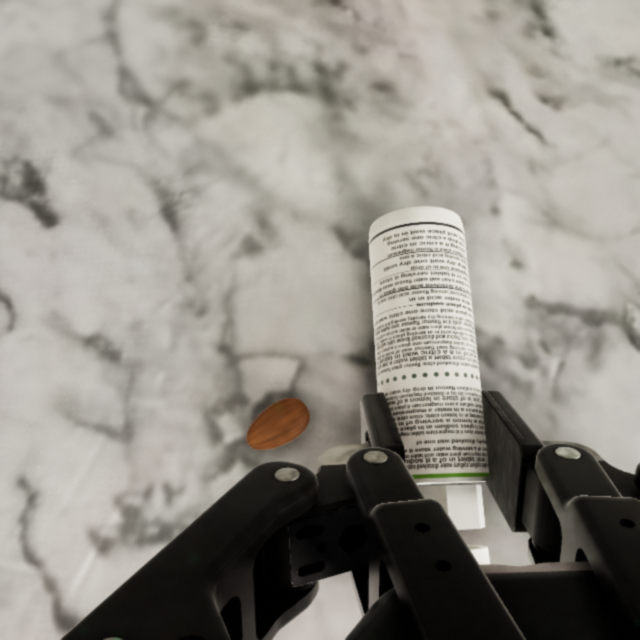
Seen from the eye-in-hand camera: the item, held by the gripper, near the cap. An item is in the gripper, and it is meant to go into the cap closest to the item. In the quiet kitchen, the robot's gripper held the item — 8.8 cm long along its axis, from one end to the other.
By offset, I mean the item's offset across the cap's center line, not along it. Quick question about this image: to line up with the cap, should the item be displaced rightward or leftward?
It should be displaced leftward.
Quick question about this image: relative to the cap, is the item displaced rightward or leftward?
It's displaced rightward.
